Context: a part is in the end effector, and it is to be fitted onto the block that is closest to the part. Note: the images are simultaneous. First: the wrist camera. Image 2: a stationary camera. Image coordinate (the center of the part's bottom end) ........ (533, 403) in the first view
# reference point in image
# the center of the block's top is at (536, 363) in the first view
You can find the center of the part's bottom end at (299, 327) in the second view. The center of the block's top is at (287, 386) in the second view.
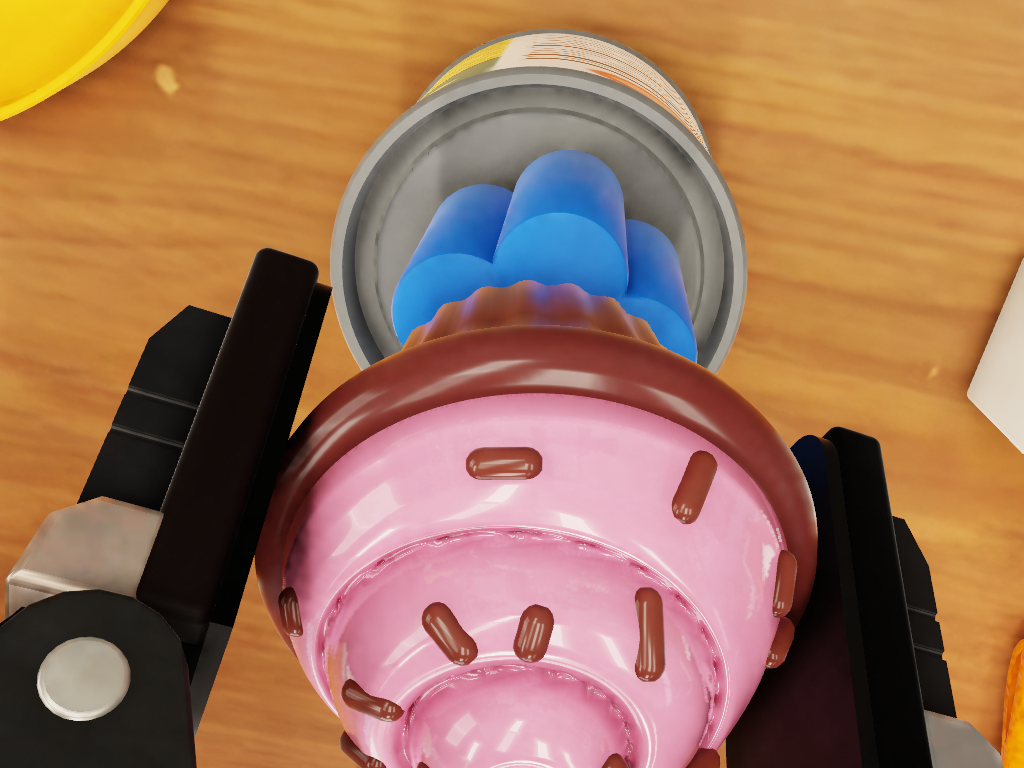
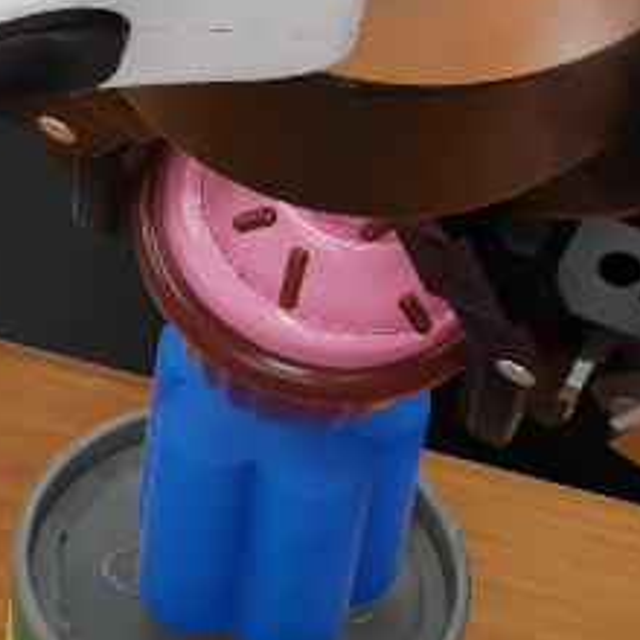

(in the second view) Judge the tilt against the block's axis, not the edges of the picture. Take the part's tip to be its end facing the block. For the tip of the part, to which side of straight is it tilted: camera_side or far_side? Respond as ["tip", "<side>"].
["tip", "far_side"]
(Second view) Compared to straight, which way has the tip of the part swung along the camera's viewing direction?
Away from the camera
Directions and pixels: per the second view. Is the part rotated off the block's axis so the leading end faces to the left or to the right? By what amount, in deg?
left, 4 degrees
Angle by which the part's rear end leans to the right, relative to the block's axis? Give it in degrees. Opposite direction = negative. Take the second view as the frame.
4
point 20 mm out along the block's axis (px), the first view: (525, 436)
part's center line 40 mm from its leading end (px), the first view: (535, 689)
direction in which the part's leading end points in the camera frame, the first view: [0.01, -0.58, 0.82]
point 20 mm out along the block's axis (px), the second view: (303, 285)
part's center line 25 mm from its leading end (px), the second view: (329, 231)
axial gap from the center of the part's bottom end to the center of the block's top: 1.18 cm
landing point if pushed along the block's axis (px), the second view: (289, 386)
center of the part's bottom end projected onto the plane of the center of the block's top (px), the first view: (539, 363)
